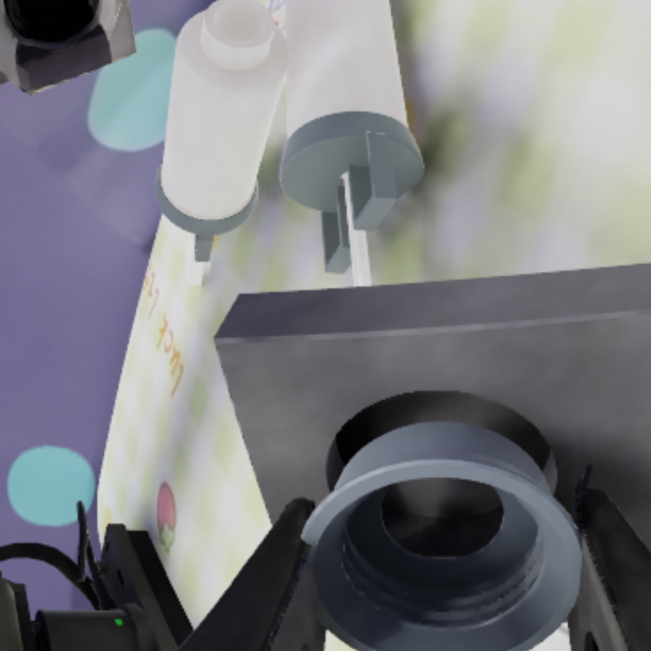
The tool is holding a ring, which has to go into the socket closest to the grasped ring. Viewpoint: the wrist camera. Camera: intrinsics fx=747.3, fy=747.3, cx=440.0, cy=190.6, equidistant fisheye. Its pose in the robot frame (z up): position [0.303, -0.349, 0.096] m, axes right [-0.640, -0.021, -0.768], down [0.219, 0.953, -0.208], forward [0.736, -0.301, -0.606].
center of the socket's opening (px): (440, 482)
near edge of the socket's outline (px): (446, 390)
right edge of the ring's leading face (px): (551, 514)
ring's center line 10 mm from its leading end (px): (441, 555)
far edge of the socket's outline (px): (436, 556)
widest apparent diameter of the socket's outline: 231 px
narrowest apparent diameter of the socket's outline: 165 px
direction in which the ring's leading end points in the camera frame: [0.02, -0.19, 0.98]
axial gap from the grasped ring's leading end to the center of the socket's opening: 6.3 mm
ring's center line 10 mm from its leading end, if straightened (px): (439, 563)
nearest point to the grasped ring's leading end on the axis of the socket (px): (438, 511)
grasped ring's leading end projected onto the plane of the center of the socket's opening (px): (444, 482)
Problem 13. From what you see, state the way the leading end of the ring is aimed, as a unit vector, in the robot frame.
[0.67, -0.48, -0.57]
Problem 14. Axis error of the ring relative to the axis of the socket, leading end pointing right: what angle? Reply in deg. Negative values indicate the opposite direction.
-1
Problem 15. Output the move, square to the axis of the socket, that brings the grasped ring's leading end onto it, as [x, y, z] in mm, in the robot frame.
[0.3, 0.0, 0.4]
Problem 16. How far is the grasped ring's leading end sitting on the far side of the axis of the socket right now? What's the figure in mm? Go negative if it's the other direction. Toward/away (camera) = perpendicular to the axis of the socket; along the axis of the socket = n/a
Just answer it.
0.0
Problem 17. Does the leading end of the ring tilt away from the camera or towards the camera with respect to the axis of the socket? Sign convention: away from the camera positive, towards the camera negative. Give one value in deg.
10
